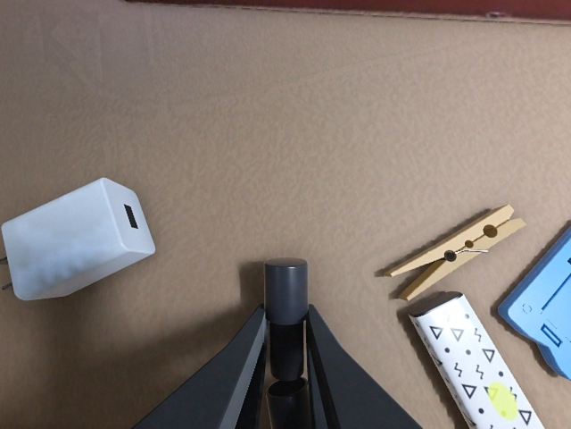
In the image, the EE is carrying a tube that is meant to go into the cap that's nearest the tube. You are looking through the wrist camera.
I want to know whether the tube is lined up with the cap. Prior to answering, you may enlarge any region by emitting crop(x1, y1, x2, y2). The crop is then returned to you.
crop(200, 239, 390, 429)
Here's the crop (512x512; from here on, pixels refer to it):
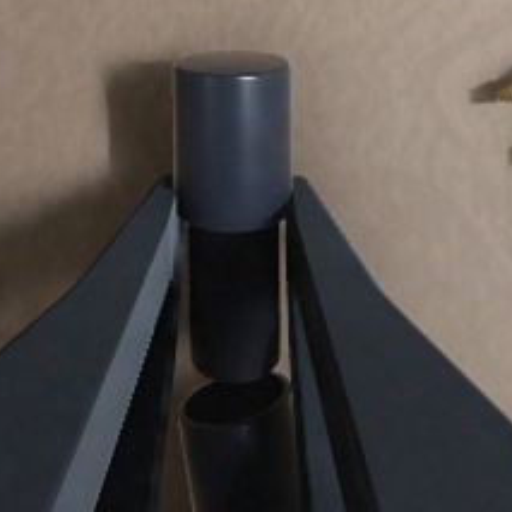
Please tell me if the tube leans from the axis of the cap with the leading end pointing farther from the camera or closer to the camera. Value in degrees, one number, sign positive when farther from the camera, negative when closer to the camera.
15
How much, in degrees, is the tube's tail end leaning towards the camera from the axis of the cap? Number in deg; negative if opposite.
15
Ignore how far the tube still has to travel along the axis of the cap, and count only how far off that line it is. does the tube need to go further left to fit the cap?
yes
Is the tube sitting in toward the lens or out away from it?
in
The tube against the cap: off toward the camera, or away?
toward the camera
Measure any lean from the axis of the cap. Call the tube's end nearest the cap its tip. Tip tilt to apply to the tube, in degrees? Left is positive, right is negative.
-9°
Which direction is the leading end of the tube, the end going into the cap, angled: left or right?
left
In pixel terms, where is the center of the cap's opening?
[234, 396]
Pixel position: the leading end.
[235, 351]
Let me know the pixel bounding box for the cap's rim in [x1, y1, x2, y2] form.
[183, 372, 284, 424]
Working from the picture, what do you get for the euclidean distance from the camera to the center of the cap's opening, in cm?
12.1 cm
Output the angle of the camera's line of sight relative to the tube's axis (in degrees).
56
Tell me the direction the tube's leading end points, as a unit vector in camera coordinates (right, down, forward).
[0.01, 1.00, 0.02]
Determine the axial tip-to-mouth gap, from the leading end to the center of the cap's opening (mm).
7
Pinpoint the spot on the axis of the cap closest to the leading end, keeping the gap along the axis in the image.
[225, 346]
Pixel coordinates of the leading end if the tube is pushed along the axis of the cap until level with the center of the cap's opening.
[244, 403]
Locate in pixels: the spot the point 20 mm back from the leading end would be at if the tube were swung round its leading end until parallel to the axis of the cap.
[209, 211]
